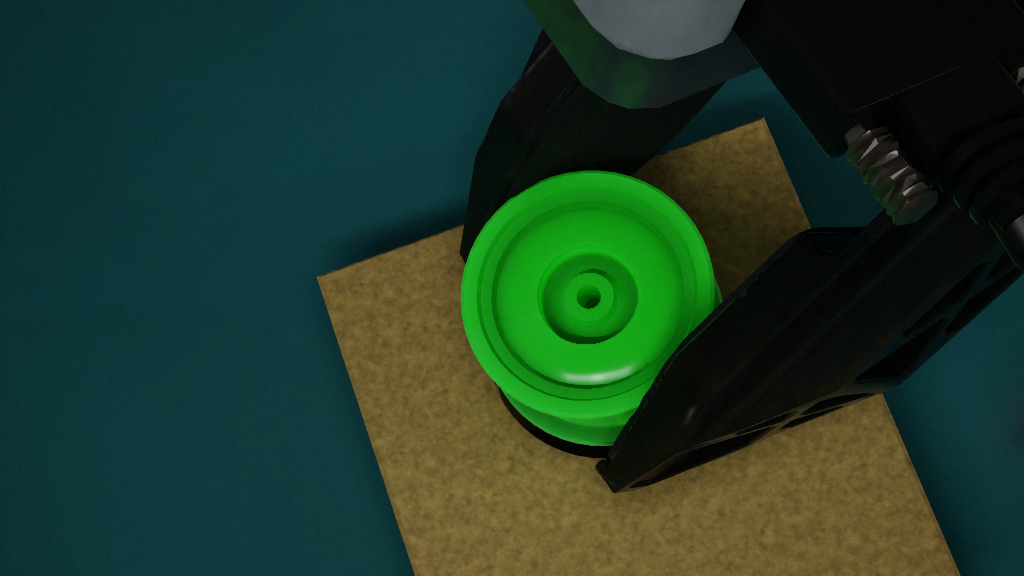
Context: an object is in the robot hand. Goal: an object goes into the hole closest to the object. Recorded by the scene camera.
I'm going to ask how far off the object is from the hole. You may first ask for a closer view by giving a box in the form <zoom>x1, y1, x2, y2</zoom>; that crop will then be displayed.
<zoom>370, 80, 860, 570</zoom>
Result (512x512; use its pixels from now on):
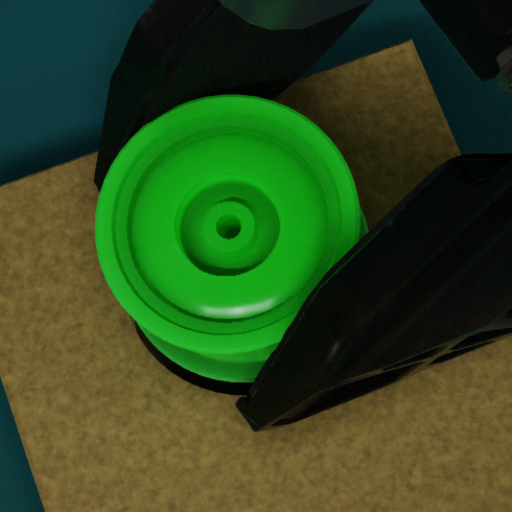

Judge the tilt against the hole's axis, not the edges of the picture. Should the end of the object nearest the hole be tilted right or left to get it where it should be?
left

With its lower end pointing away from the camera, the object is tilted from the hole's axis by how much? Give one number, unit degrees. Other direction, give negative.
6

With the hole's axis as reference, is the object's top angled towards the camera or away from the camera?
towards

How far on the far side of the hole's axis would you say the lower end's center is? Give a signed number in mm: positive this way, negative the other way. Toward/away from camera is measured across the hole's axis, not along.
-0.5
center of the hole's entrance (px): (248, 275)
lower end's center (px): (245, 259)
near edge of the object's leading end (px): (271, 380)
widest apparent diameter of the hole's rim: 252 px
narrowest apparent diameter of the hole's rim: 234 px
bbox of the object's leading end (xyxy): [122, 138, 371, 382]
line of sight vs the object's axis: 15 degrees
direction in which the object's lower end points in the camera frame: [0.16, 0.25, 0.95]

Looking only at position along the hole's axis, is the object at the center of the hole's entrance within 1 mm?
no
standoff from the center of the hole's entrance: 7.5 mm
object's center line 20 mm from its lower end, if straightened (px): (234, 204)
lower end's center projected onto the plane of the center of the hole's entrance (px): (249, 278)
